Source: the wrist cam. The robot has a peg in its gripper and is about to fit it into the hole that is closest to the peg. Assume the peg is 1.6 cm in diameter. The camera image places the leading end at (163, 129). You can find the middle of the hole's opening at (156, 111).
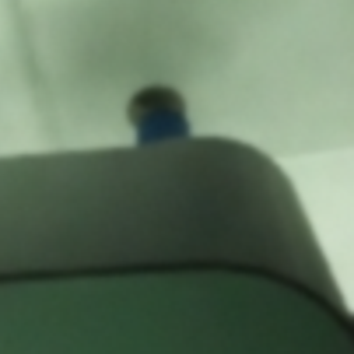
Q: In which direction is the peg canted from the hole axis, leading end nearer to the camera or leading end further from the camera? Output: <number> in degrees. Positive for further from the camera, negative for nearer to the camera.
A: -4

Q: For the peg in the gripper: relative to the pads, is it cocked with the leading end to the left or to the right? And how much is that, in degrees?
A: Can't tell exactly from this view: somewhere between 29° left and 28° right. A closer look or another angle would help.

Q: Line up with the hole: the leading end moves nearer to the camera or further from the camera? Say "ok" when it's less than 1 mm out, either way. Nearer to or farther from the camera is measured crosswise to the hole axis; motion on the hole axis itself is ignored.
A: Nearer

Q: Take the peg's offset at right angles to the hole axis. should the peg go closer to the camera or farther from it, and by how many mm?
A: closer to the camera, 4 mm

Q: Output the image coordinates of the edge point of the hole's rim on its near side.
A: (153, 86)

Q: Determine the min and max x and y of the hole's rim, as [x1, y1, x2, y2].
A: [127, 86, 186, 134]

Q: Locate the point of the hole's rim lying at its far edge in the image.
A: (159, 134)

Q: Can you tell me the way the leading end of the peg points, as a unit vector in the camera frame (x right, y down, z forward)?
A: [0.02, -0.64, 0.77]

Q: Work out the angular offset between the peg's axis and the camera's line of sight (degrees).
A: 42

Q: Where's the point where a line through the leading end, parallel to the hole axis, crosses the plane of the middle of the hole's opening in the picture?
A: (162, 122)
